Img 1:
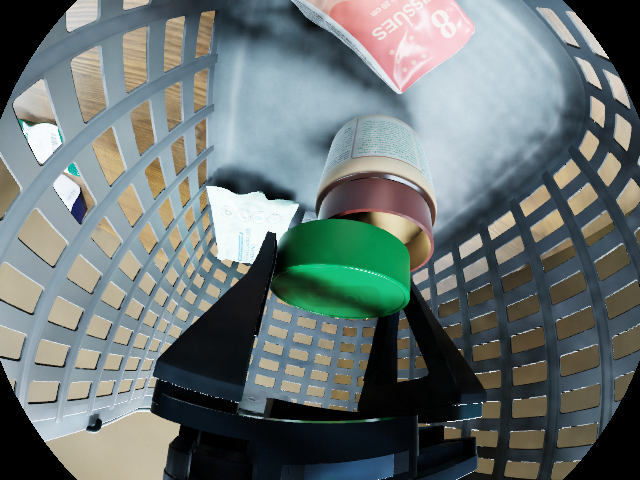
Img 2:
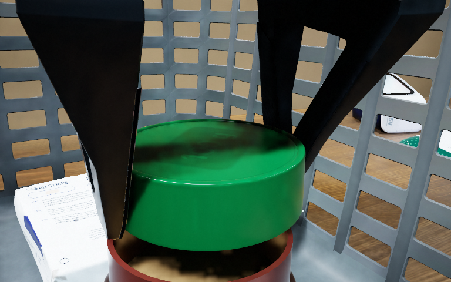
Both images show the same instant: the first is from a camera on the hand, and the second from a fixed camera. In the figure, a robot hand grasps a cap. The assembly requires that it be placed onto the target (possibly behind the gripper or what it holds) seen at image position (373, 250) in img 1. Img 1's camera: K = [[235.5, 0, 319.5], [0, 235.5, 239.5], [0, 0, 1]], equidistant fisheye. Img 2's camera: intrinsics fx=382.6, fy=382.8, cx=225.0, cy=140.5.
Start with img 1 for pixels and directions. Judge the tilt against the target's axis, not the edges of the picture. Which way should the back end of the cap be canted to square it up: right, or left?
It should be canted left.
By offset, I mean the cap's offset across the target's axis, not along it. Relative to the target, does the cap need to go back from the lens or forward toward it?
Forward toward the lens, 7.8 mm.
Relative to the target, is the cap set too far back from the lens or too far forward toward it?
Too far back from the lens, 7.8 mm.
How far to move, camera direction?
7.8 mm toward the camera.
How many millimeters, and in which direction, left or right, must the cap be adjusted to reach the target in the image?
14.3 mm, right
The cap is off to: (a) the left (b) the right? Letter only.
a
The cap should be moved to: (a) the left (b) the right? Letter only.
b
